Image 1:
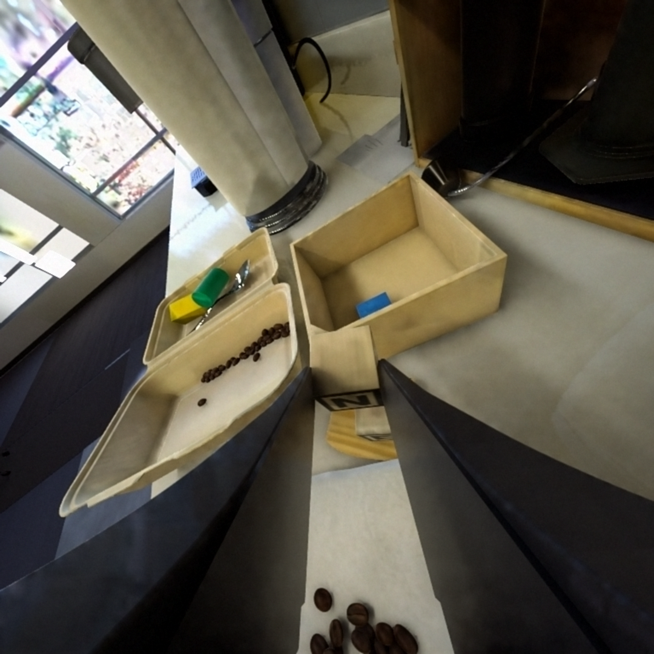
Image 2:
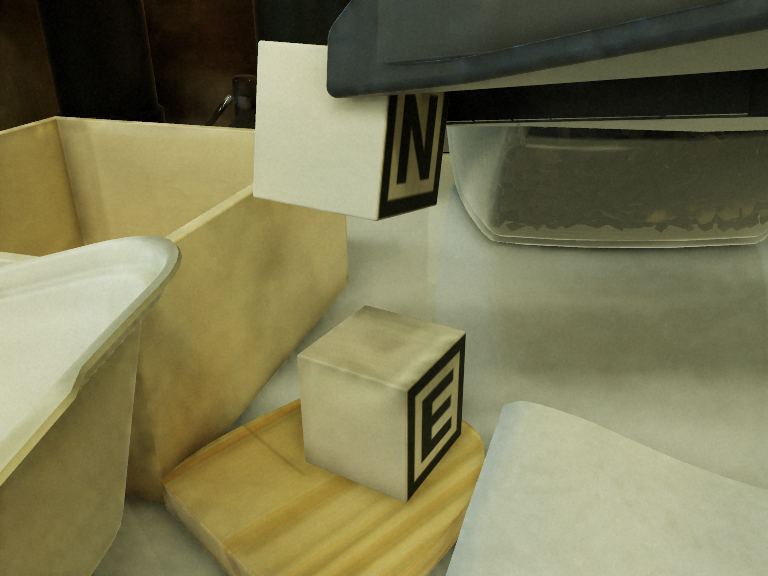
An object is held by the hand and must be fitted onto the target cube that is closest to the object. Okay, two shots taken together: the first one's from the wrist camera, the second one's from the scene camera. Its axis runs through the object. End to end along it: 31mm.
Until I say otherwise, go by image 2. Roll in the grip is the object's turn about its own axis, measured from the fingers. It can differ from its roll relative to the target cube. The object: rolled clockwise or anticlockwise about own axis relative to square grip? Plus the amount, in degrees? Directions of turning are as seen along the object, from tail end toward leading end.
1° clockwise
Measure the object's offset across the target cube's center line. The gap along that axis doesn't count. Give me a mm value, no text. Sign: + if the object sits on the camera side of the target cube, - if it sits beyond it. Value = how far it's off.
-3
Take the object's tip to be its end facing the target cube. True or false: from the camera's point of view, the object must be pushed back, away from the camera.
False
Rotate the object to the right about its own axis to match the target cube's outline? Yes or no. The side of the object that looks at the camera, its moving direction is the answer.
No
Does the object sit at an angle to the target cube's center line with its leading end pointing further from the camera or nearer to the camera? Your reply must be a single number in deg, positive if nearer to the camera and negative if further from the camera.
9
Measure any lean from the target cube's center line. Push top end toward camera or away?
toward
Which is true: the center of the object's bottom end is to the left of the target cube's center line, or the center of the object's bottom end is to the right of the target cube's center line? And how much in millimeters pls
7 mm left
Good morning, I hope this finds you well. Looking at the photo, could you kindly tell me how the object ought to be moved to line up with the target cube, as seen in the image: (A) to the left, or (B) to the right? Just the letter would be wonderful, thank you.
B
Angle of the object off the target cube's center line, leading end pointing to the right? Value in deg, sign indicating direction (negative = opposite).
-6
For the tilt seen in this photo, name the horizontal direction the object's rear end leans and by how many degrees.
Right, 6°
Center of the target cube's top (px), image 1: (376, 409)
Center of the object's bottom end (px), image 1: (354, 381)
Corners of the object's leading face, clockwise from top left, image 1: (327, 359), (377, 352), (386, 406), (329, 412)
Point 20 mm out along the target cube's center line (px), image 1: (365, 401)
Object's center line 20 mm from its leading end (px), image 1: (347, 367)
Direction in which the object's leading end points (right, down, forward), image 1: [0.27, 0.50, 0.82]
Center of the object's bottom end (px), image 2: (348, 202)
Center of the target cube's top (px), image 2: (383, 341)
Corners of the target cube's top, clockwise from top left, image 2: (295, 353), (365, 302), (467, 330), (407, 391)
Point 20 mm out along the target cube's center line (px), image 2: (383, 263)
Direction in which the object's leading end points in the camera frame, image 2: [-0.10, 0.95, 0.29]
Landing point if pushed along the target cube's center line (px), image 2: (352, 335)
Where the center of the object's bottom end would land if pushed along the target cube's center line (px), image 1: (373, 396)
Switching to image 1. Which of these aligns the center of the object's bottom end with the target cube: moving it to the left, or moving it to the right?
Right
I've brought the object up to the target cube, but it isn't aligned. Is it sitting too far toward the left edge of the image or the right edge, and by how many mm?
The left edge, 1 mm
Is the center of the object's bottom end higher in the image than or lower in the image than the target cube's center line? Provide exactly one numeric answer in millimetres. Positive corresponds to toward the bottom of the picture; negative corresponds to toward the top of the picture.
-8
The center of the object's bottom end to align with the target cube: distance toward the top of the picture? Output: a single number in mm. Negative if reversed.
-8
